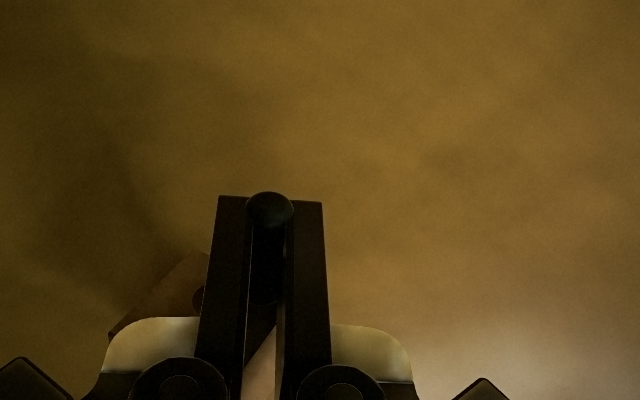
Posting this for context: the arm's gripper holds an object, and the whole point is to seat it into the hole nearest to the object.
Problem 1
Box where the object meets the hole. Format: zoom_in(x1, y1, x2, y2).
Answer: zoom_in(170, 160, 360, 350)
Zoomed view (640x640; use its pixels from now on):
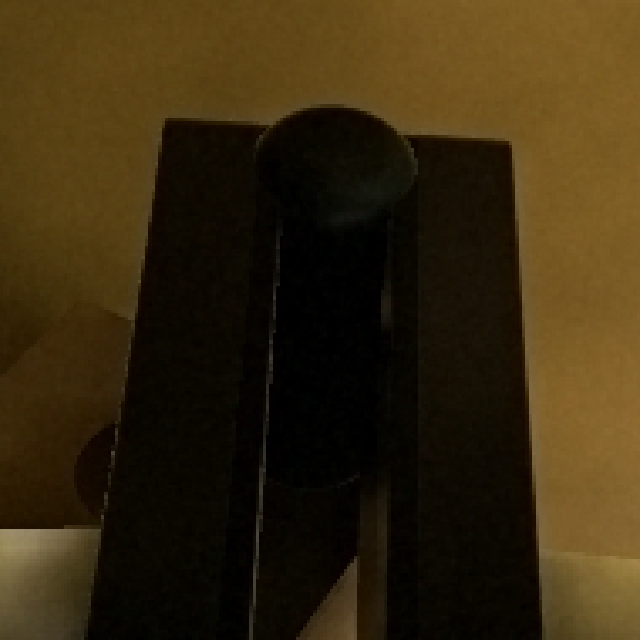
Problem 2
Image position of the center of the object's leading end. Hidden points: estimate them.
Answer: (308, 445)
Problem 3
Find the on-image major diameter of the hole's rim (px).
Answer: 165 px
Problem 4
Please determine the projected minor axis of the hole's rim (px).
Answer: 124 px
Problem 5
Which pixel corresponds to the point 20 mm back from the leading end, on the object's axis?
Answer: (332, 208)
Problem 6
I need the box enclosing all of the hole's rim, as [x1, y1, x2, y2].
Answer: [74, 413, 239, 537]
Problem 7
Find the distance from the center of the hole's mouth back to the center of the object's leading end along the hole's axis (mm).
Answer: 1 mm
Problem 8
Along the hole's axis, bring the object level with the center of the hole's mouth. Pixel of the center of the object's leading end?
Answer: (306, 460)
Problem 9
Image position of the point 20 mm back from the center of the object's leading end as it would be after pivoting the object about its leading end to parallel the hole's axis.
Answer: (331, 197)
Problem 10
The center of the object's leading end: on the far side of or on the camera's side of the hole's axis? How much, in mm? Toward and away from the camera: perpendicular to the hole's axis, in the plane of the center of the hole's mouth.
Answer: far side, 2 mm
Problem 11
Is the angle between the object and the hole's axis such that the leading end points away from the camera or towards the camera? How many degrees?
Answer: away, 3°
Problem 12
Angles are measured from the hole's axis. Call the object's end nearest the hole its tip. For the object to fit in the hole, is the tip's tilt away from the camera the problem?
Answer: Yes
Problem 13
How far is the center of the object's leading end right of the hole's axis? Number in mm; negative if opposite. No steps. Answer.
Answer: 9
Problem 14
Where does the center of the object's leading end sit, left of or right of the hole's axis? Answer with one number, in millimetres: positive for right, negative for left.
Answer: 9
